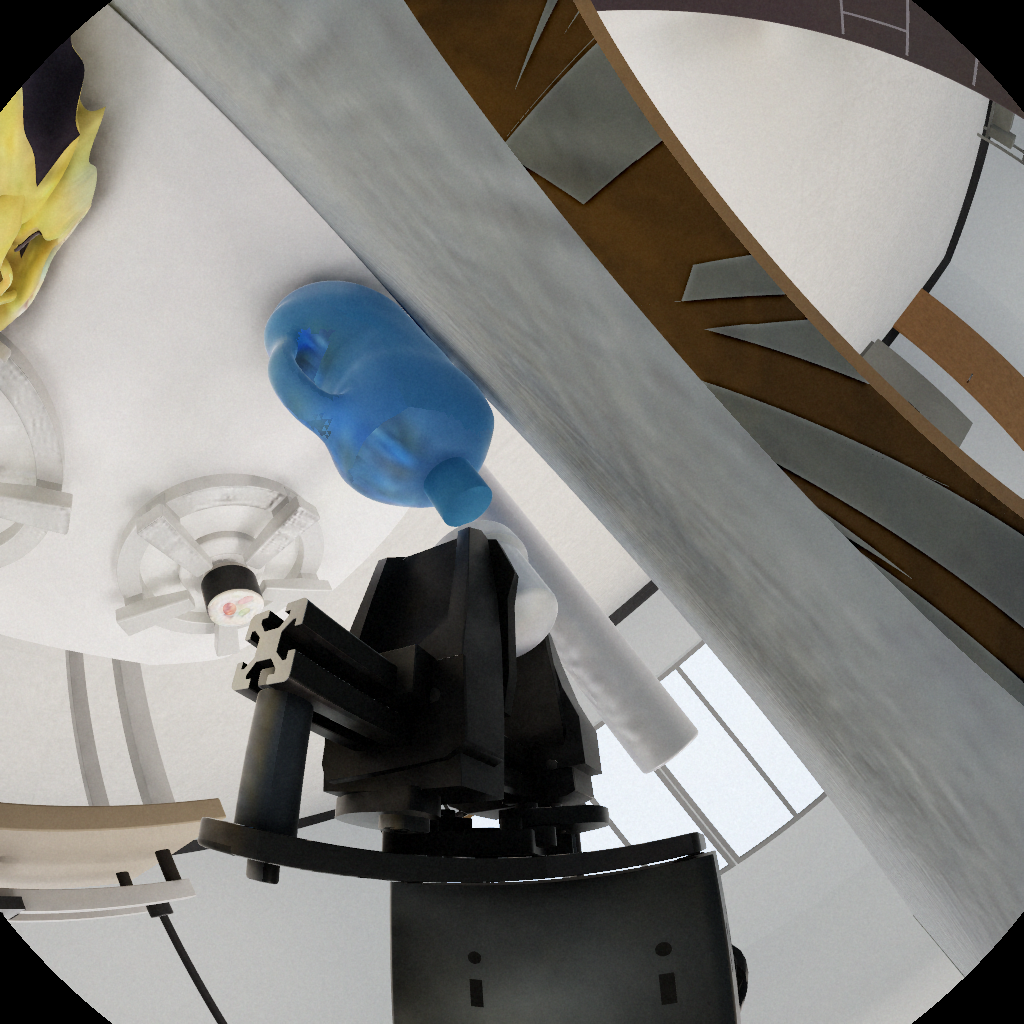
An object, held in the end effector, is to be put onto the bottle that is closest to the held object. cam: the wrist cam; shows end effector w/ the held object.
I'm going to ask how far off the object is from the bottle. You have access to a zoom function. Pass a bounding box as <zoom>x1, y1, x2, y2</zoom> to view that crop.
<zoom>310, 420, 580, 690</zoom>
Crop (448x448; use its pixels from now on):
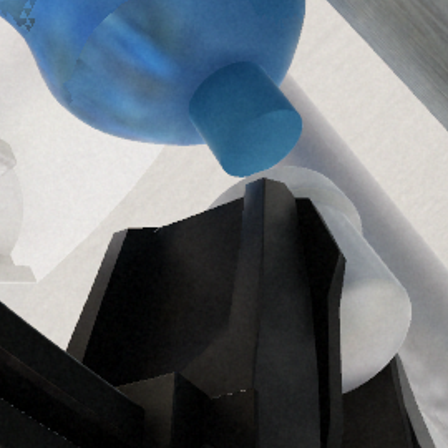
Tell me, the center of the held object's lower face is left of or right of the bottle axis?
Left
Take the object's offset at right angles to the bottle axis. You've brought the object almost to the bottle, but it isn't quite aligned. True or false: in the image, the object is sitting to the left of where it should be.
True
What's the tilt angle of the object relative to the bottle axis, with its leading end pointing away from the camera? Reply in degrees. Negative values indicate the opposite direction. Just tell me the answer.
20.5
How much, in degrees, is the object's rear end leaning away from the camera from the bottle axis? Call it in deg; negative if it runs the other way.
-20.5
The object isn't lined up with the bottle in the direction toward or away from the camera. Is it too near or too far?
Too near
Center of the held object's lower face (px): (268, 241)
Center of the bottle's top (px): (263, 145)
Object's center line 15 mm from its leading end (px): (315, 304)
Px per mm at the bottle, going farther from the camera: 3.3
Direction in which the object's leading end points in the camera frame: [-0.48, -0.46, 0.75]
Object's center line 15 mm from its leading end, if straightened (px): (324, 321)
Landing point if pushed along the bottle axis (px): (213, 160)
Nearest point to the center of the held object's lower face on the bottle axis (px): (320, 222)
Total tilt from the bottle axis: 20.6°
